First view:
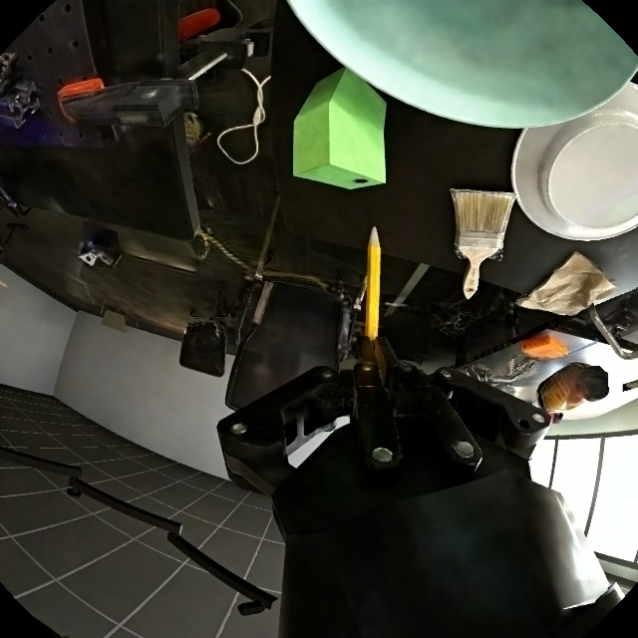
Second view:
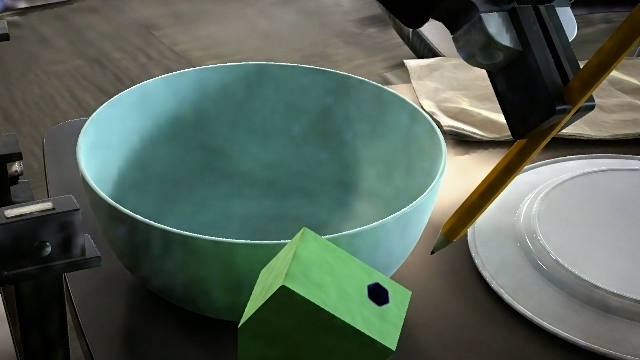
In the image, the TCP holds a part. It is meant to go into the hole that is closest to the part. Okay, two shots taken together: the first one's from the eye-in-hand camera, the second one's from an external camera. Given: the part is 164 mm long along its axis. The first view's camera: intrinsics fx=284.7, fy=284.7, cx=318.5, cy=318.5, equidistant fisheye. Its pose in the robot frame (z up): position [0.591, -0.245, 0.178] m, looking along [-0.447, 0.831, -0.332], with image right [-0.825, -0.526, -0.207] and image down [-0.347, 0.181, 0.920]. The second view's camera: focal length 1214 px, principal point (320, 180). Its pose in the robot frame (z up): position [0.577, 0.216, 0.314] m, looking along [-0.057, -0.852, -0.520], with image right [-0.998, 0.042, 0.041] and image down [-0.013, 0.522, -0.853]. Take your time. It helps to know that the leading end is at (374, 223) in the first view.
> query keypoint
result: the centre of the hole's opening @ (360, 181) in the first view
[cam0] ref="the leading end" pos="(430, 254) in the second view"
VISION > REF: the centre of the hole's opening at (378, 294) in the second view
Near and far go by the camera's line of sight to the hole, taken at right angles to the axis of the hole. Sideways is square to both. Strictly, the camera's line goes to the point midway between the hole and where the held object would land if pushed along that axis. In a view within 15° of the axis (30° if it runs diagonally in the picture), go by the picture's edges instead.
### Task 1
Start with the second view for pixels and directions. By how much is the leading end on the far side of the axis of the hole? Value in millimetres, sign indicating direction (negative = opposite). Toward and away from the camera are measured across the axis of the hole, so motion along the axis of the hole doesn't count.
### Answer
+7.9
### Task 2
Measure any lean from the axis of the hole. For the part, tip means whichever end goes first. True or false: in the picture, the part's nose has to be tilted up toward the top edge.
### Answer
True
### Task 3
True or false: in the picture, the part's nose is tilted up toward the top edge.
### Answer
False
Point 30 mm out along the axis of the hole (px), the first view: (360, 229)
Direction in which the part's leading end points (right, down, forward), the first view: [0.02, -0.99, -0.12]
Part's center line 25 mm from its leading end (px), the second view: (466, 214)
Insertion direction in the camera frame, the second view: [-0.48, 0.52, 0.71]
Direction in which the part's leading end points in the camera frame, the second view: [-0.43, 0.59, 0.69]
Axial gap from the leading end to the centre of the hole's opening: 26.1 mm
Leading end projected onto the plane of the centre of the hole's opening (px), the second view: (392, 287)
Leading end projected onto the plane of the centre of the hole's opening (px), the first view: (373, 181)
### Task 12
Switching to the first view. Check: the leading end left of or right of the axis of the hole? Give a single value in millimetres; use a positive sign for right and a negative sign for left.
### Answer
+8.0
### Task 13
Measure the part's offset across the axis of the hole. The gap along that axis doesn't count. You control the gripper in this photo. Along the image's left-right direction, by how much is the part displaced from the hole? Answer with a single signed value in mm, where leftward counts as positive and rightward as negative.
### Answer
-8.0 mm
